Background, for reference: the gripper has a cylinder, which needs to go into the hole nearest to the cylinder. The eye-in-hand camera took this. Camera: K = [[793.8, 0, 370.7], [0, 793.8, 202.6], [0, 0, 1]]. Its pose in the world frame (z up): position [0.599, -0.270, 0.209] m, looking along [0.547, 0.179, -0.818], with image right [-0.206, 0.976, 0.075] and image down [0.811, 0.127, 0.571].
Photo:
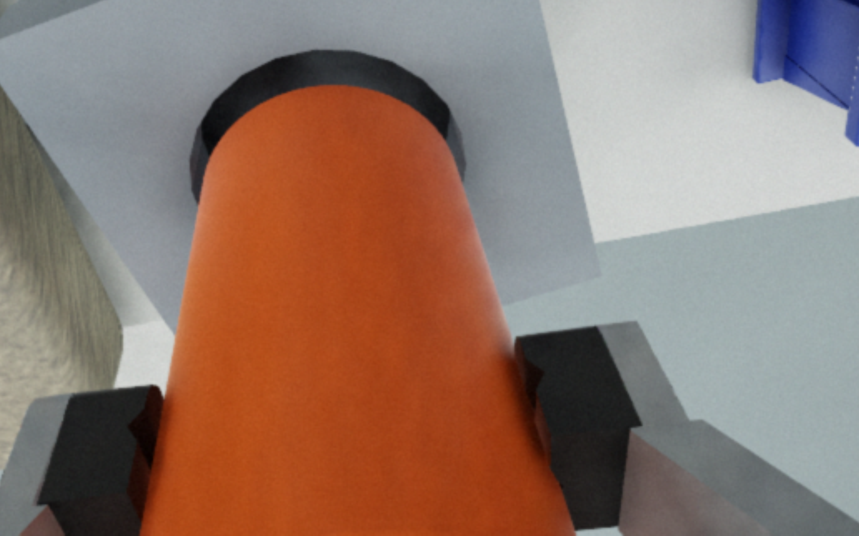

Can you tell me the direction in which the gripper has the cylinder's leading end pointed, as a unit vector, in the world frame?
[0.02, 0.00, -1.00]
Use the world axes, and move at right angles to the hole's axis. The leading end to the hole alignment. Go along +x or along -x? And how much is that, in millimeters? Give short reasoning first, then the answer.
Move right ≈ -0.3 mm, along [-0.23, 0.97, 0.00]
Move farther from the camera ≈ -2.7 mm, along [0.97, 0.23, 0.00]
x: -0.3 × -0.23 + -2.7 × 0.97 = -2.6 mm
Answer: -x, 2.6 mm
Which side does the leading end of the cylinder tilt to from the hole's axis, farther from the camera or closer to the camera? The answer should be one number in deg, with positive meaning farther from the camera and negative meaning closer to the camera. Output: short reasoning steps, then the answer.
Leading end at (332, 199)
50 mm back along its center line: (346, 399)
If it were straight, that would be at (345, 404)
The difference has a component of 4.2 px closer to the camera
At about 4.9 px/mm, that's 4.2 / 4.9 = 0.9 mm
Its rear end leans asin(0.9 / 50) = 1° that way, so its leading end points farther from the camera
Answer: 1
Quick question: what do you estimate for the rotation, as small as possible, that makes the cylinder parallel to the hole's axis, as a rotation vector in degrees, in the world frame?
[0, 1, 0]
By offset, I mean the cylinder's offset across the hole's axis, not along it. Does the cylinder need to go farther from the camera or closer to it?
Closer to the camera, by 2.7 mm.
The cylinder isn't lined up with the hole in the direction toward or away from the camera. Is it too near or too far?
Too far
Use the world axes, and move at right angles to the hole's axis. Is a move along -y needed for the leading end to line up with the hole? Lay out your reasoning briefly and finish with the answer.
Move right ≈ -0.3 mm, along [-0.23, 0.97, 0.00]
Move farther from the camera ≈ -2.7 mm, along [0.97, 0.23, 0.00]
y: -0.3 × 0.97 + -2.7 × 0.23 = -0.9 mm
Answer: yes
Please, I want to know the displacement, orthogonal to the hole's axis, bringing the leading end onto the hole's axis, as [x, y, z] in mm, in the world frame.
[-2.6, -0.9, 0.0]
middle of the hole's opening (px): (329, 177)
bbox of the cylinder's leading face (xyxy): [203, 82, 458, 296]
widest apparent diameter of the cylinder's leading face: 256 px
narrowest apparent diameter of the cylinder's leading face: 213 px
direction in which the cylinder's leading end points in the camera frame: [-0.08, -0.56, 0.83]
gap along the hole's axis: 3.6 mm
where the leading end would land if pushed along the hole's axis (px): (331, 189)
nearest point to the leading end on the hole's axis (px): (330, 187)
